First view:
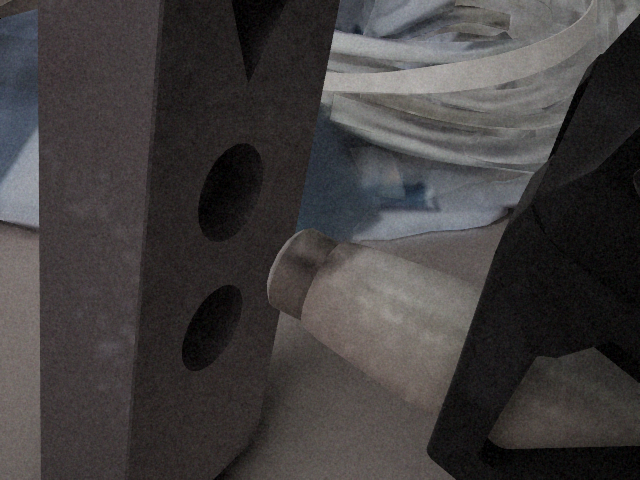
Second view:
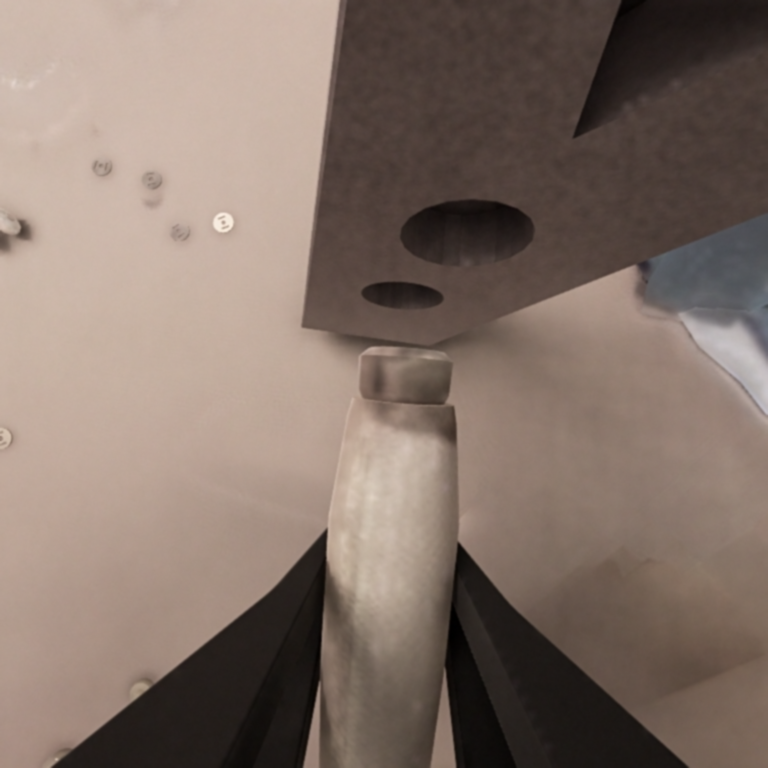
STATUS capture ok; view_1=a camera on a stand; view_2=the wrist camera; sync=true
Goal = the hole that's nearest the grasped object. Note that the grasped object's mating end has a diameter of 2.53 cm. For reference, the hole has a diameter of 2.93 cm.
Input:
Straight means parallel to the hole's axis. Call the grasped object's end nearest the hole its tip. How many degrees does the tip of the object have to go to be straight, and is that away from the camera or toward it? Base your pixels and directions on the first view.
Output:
4°, away from the camera
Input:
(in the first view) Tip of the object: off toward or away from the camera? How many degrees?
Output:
Toward, 4°
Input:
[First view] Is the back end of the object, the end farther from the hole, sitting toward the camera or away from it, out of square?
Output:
Away from it
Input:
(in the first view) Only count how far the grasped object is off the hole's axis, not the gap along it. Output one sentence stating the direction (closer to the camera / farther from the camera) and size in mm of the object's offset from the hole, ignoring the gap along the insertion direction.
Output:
The object is 3 mm closer to the camera.
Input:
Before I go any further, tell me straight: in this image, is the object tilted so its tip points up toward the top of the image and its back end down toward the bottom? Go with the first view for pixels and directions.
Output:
Yes
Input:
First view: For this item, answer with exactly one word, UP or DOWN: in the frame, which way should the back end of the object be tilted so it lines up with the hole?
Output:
UP
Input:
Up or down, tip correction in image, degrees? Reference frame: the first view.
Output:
Down 3°
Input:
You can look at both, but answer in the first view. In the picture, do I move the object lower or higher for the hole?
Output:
Move it higher in the picture.
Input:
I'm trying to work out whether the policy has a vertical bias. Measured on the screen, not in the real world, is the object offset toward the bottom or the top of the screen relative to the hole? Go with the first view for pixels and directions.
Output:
Bottom
